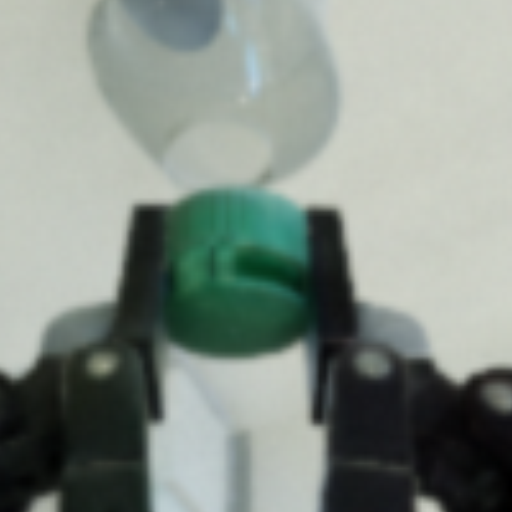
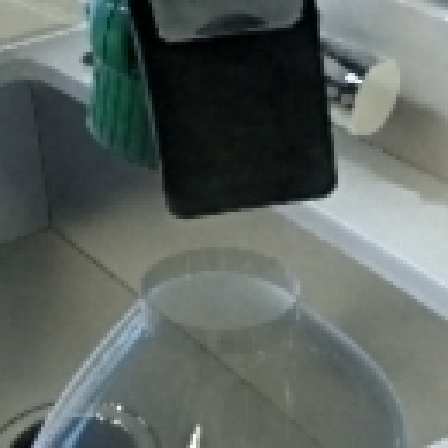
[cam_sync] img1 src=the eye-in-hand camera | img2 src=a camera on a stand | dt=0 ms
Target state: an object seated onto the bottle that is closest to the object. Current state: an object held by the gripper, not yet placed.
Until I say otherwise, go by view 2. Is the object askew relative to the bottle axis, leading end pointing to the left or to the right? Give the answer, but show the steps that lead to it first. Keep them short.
Leading end at (195, 135)
10 mm back along its center line: (204, 67)
If it were straight, that would be at (190, 66)
The difference has a component of 13.9 px to the right
At about 7.51 px/mm, that's 13.9 / 7.51 = 1.9 mm
Its rear end leans asin(1.9 / 10) = 11° that way, so its leading end points to the left
=> Left
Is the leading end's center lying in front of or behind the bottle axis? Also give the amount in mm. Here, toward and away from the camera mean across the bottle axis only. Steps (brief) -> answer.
View 2: leading end at (195, 135), bottle at (220, 311)
View 1: leading end at (234, 231), bottle at (218, 152)
Let g be the gap along the axis, d the offset away from view 2's camera, and s the offset to the right in view 2
s ≈ -2.4 mm
In view 2 it looks 23.9 mm out along the axis: 0.85 g + 0.53 d = 23.9
In view 1 it looks 3.2 mm across the axis (right is positive): 1.0 d - 0.1 s = 3.2
Solving: g = 26.3 mm, d = 3.0 mm
=> 3.0 mm behind
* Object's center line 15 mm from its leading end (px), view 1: (234, 298)
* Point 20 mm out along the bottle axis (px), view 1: (218, 216)
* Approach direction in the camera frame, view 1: [-0.02, -0.70, 0.71]
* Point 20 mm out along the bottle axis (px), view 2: (216, 186)
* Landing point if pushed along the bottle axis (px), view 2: (203, 300)
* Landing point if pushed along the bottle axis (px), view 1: (232, 144)
